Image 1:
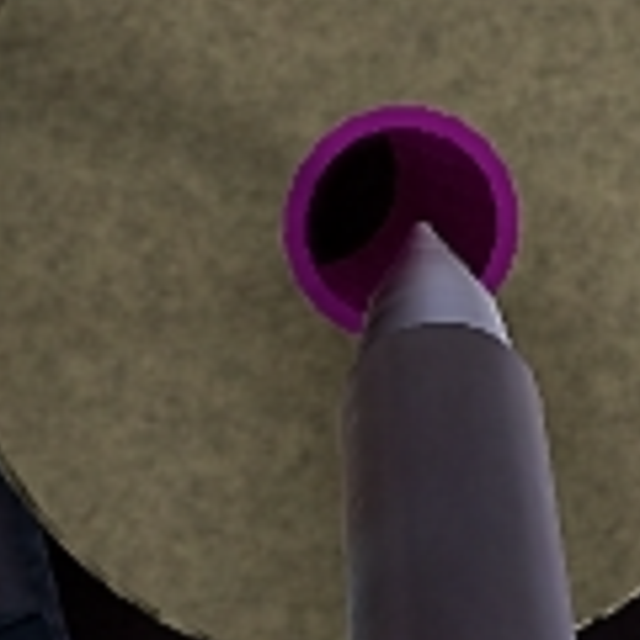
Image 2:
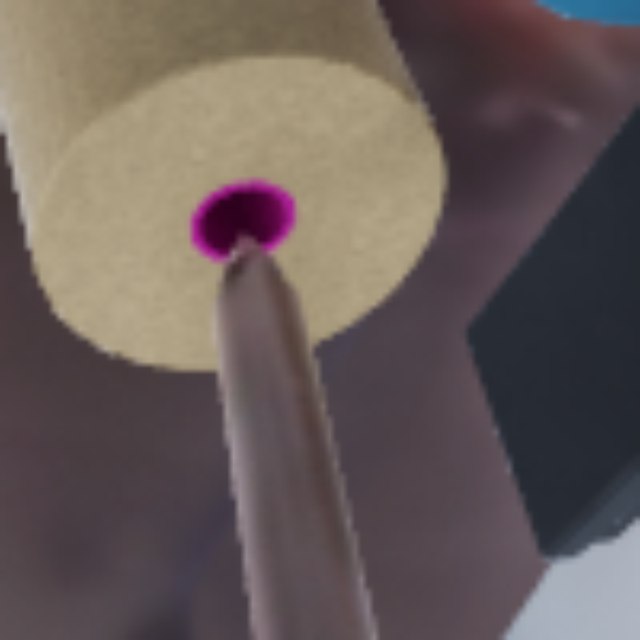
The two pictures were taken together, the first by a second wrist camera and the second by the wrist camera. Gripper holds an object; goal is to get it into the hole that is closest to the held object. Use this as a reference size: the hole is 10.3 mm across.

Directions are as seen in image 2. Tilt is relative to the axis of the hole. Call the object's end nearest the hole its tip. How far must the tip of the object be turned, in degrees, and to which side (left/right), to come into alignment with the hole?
3 degrees, left
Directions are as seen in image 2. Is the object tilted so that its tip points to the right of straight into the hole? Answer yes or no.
yes
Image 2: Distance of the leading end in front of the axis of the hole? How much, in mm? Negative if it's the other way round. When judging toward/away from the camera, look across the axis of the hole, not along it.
-0.3
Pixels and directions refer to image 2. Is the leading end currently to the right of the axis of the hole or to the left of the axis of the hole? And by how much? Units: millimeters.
0.5 mm left
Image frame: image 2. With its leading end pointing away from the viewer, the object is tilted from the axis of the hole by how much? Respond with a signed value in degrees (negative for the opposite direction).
21
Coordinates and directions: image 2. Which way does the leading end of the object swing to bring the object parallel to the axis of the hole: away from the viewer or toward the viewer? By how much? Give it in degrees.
21 degrees toward
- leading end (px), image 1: (420, 230)
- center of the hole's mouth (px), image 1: (402, 224)
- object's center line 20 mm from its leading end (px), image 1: (438, 405)
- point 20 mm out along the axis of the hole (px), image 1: (493, 271)
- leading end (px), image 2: (243, 236)
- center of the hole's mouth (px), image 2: (243, 222)
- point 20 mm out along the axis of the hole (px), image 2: (283, 340)
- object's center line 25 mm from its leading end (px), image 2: (260, 329)
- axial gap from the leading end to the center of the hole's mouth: 2.1 mm
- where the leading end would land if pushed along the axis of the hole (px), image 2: (239, 225)
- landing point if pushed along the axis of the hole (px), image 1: (412, 225)
